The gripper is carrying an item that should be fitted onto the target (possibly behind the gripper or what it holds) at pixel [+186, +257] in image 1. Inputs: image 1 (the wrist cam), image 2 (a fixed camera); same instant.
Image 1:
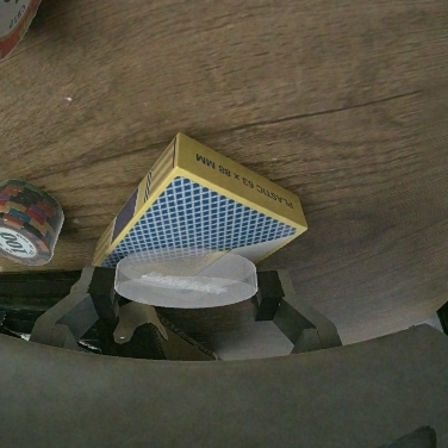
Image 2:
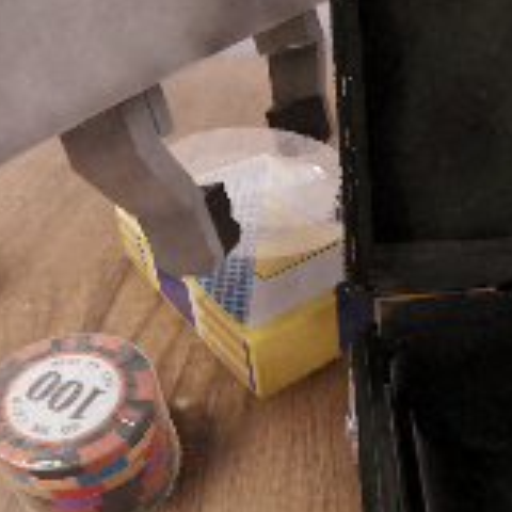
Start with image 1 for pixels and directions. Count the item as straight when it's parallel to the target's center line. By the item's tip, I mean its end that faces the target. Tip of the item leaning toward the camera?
Yes

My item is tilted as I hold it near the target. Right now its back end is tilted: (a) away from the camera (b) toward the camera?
a

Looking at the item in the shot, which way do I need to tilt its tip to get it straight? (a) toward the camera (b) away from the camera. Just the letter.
b
